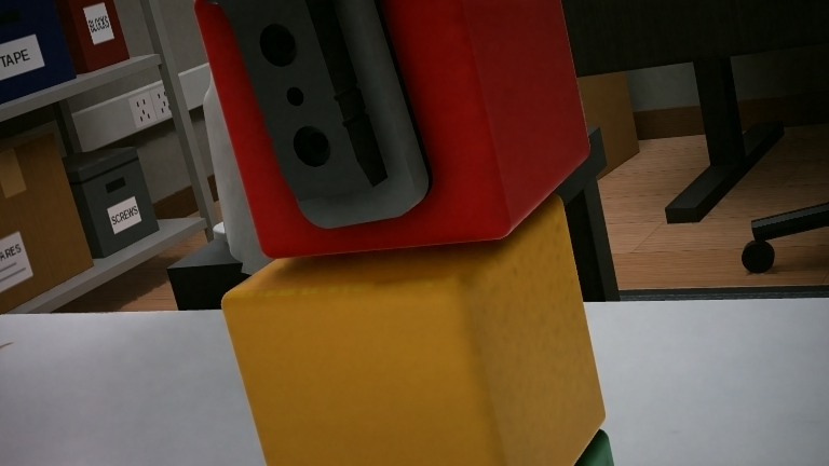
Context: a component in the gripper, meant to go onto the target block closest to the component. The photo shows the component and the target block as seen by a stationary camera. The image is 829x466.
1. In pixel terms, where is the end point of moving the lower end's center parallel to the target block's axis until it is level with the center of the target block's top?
(436, 220)
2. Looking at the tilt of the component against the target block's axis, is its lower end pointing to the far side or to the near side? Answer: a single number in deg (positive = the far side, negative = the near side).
0.1
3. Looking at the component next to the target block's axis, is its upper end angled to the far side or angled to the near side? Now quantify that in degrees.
0.1 degrees to the near side
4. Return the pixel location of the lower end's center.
(433, 208)
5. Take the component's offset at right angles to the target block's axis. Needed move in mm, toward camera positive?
6.6 mm
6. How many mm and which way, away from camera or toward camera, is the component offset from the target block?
6.6 mm away from the camera.
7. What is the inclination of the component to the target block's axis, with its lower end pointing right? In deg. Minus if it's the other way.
0.3
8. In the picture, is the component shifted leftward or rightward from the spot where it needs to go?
It's shifted rightward.
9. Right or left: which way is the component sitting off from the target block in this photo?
right
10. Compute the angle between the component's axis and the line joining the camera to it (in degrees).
75.5
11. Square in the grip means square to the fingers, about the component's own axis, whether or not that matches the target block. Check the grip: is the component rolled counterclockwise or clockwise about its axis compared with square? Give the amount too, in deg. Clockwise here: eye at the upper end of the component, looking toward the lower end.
1.8 degrees counterclockwise
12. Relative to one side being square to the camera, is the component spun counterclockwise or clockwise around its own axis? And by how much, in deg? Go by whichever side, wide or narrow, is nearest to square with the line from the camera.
27.5 degrees clockwise
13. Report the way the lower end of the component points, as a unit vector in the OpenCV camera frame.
[0.23, 0.94, 0.26]
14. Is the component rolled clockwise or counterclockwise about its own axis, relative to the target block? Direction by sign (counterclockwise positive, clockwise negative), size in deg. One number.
1.9
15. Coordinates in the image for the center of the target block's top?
(394, 240)
